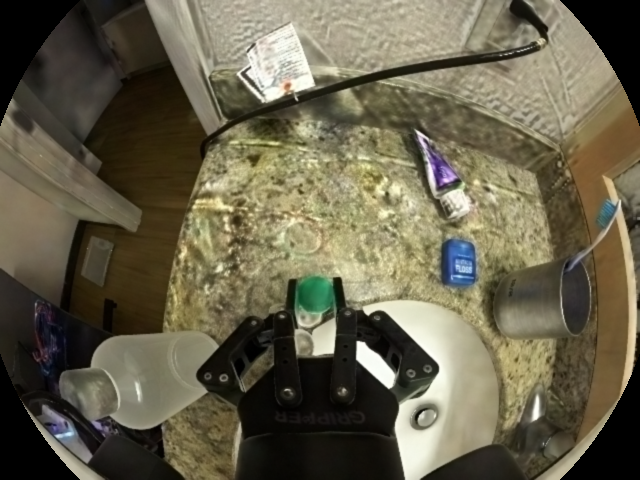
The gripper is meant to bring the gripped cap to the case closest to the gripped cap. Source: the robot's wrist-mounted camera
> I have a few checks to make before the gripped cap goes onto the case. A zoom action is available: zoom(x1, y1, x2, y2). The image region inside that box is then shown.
zoom(280, 240, 390, 350)
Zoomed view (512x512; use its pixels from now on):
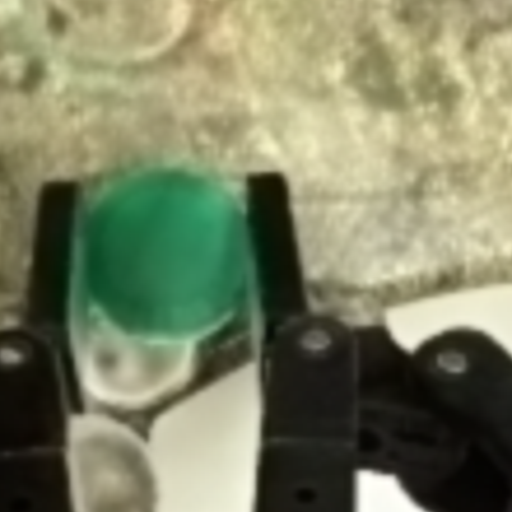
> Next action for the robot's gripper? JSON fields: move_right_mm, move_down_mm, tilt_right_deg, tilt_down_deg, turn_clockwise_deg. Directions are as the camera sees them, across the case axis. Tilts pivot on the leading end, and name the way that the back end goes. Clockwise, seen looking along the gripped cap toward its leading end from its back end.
{"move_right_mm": -6.3, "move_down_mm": 15.2, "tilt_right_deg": 1, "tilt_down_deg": 8, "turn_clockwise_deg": 0}
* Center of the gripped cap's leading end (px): (165, 259)
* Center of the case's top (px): (133, 341)
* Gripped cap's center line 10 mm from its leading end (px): (165, 248)
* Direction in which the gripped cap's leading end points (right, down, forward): [-0.01, 0.43, 0.90]
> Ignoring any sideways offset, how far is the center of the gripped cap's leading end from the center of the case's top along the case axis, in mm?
Hard to tell from nearly end-on: roughly 0 to 23 mm. A look from the side would settle it.
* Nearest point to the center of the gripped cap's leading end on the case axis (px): (130, 342)
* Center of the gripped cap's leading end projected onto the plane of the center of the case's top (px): (165, 266)
